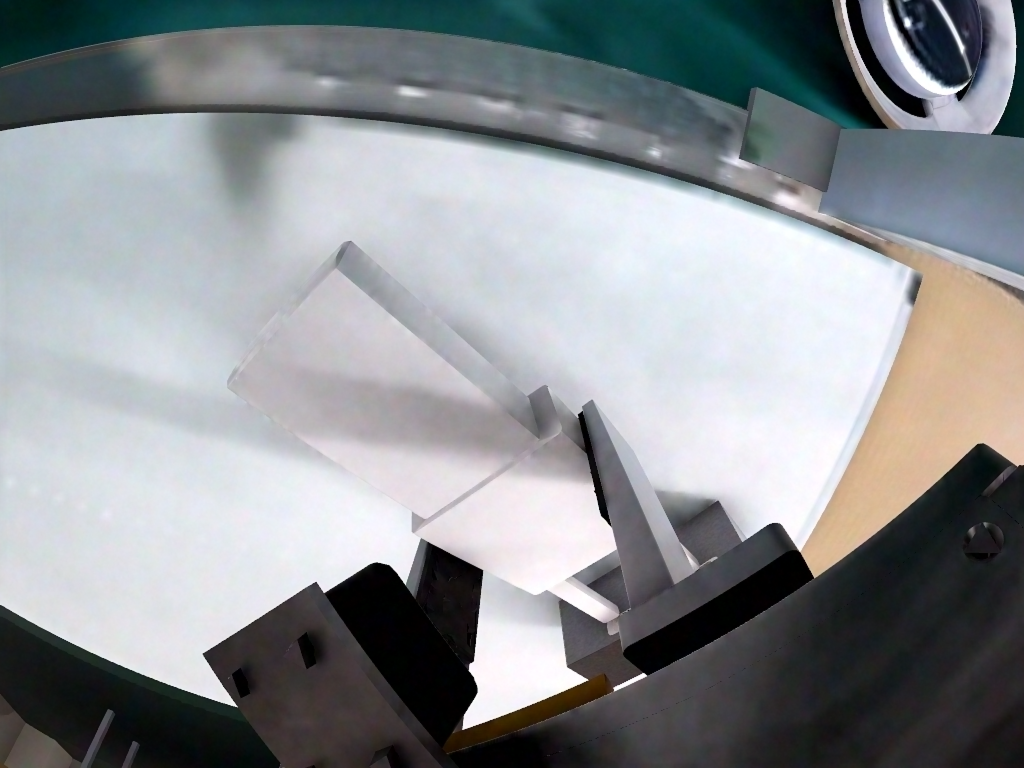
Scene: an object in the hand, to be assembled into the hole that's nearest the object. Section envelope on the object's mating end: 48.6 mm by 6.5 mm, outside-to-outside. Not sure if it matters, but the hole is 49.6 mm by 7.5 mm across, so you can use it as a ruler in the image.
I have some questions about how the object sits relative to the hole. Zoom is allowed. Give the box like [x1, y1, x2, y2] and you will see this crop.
[280, 120, 840, 680]
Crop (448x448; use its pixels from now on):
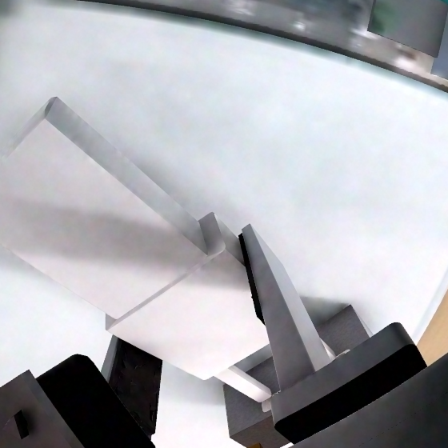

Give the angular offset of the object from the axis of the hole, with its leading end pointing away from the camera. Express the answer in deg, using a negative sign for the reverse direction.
10

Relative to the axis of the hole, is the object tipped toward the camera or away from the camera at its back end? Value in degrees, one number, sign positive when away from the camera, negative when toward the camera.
-10

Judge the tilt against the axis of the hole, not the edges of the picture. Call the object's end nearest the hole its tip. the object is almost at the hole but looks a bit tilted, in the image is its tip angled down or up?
its tip is angled up.

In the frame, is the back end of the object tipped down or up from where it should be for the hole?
down

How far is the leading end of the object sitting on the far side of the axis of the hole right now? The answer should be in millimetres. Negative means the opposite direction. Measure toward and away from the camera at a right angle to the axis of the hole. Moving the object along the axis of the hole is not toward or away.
6.5

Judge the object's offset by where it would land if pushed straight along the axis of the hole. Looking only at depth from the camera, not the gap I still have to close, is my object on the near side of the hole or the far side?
It's on the far side.
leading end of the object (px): [295, 377]
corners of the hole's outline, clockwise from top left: [265, 399], [344, 351], [349, 361], [267, 410]
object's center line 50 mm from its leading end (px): [244, 342]
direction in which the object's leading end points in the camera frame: [0.63, 0.59, 0.50]
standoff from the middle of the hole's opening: 1.4 mm
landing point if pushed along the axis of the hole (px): [296, 379]
